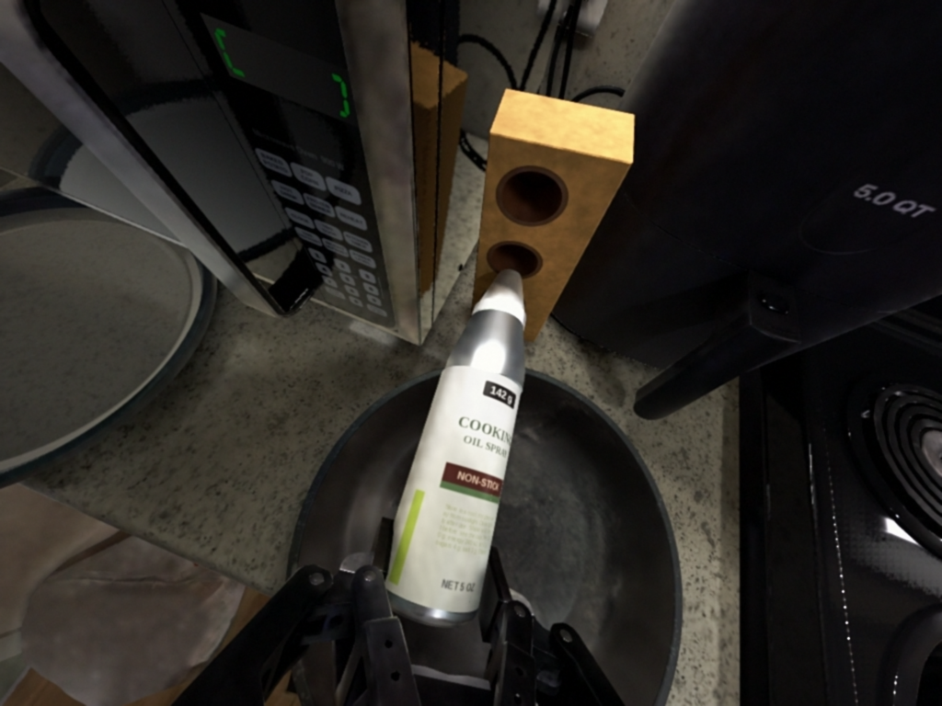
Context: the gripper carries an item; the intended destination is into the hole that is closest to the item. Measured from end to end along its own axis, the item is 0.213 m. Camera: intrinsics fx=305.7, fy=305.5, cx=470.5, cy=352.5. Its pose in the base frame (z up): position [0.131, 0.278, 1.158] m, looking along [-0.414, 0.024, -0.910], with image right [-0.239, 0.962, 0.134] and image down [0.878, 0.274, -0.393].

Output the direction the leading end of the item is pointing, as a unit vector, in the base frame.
[-1.00, 0.01, 0.00]

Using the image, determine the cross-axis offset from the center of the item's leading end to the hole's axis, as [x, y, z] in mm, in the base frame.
[0.0, -0.7, 8.9]

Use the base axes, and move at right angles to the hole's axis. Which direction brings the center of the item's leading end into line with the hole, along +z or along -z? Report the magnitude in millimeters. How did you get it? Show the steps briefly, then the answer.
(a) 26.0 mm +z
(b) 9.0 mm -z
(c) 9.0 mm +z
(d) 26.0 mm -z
Move right ≈ 0.2 mm, along [0.00, 1.00, 0.10]
Move farther from the camera ≈ -9.0 mm, along [0.00, 0.10, -1.00]
z: 0.2 × 0.1 + -9.0 × -1.0 = 9.0 mm
Answer: c

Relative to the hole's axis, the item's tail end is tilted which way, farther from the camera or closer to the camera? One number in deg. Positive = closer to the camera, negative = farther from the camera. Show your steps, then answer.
Leading end at [510, 275]
50 mm back along its center line: [496, 328]
If it were straight, that would be at [497, 329]
The difference has a component of 0.1 px closer to the camera
At about 0.7 px/mm, that's 0.1 / 0.7 = 0.1 mm
Its tail end leans asin(0.1 / 50) = 0° that way
Answer: 0

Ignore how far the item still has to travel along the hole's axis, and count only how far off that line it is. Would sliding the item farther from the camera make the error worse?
Yes

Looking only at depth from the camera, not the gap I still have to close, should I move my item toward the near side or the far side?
Toward the near side.
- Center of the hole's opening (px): [514, 261]
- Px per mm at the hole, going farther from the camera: 0.9
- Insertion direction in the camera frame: [0.24, -0.88, 0.41]
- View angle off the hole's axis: 48°
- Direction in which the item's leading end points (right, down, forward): [0.25, -0.87, 0.42]
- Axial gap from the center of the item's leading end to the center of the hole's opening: 6.6 mm
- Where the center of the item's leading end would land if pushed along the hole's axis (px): [512, 269]
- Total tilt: 1°
